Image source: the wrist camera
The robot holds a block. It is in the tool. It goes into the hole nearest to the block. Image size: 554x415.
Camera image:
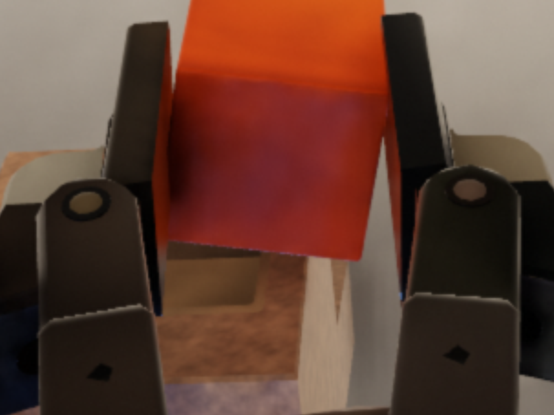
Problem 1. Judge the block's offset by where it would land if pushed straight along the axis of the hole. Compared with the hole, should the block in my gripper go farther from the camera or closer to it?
It should go farther from the camera.

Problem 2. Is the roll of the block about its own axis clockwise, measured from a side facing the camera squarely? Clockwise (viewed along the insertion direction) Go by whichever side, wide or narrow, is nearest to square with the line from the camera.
no

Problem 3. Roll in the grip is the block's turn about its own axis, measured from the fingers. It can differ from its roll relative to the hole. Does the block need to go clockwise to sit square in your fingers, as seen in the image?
No

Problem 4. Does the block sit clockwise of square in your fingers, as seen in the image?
Yes

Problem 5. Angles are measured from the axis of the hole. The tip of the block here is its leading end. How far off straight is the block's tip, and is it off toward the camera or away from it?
3°, away from the camera

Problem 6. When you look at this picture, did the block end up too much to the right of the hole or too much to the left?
right

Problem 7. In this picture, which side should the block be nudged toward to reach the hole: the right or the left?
It should be nudged toward the left.

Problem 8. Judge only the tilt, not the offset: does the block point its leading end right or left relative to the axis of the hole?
left

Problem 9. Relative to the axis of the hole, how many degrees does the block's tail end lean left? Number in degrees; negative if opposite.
-12

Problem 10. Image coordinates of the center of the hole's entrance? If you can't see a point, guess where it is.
[166, 238]

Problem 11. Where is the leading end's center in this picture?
[264, 187]

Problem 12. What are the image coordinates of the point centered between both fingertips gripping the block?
[276, 75]

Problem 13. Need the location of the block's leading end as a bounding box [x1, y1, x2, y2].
[156, 118, 361, 265]

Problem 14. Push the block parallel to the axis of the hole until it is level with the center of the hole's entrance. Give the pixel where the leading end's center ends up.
[272, 263]

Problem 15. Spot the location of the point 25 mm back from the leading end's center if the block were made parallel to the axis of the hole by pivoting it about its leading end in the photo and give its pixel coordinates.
[248, 45]

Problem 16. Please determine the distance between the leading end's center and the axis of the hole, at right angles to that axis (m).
0.0196 m
